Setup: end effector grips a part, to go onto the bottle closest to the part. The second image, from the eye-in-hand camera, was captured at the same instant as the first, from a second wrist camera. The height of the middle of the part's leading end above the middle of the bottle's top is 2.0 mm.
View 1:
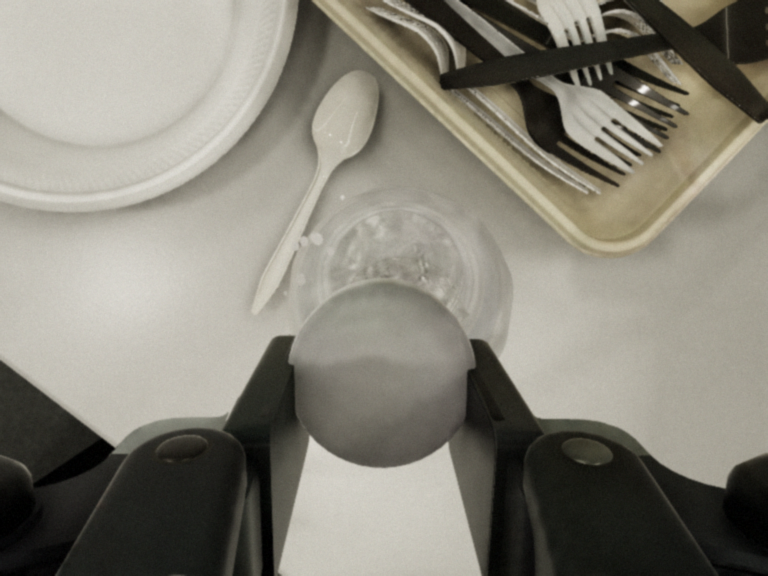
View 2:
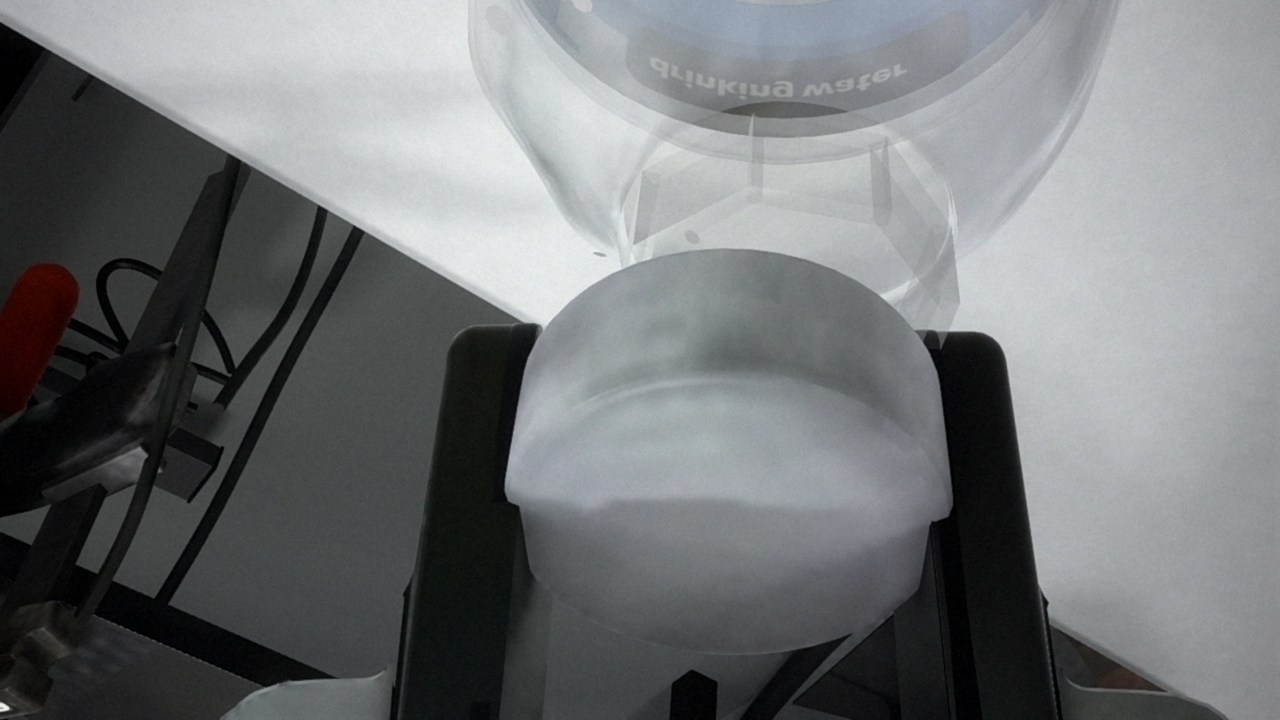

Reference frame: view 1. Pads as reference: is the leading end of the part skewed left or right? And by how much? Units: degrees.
Right, 1°

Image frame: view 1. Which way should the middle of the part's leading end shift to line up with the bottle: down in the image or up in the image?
Up

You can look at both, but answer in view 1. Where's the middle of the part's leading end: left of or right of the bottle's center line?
Left

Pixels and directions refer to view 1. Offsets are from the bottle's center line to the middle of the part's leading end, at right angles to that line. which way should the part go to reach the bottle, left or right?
right

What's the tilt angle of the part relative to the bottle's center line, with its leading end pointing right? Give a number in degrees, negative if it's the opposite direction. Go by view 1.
-1
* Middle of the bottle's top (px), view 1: [403, 327]
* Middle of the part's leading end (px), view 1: [382, 360]
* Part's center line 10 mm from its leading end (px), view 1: [381, 375]
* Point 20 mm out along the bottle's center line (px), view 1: [406, 350]
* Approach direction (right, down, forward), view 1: [0.02, -0.09, 1.00]
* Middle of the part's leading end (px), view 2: [729, 400]
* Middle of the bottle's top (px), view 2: [784, 324]
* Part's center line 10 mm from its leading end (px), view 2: [726, 507]
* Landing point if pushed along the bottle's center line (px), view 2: [730, 380]
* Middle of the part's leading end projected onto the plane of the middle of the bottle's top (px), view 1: [382, 358]

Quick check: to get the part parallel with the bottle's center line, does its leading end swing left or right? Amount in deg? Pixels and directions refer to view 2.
Right, 1°

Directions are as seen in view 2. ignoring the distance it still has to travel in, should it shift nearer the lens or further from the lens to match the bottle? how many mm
nearer the lens, 5.6 mm

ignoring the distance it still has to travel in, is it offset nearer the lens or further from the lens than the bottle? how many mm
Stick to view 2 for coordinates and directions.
further from the lens, 5.6 mm
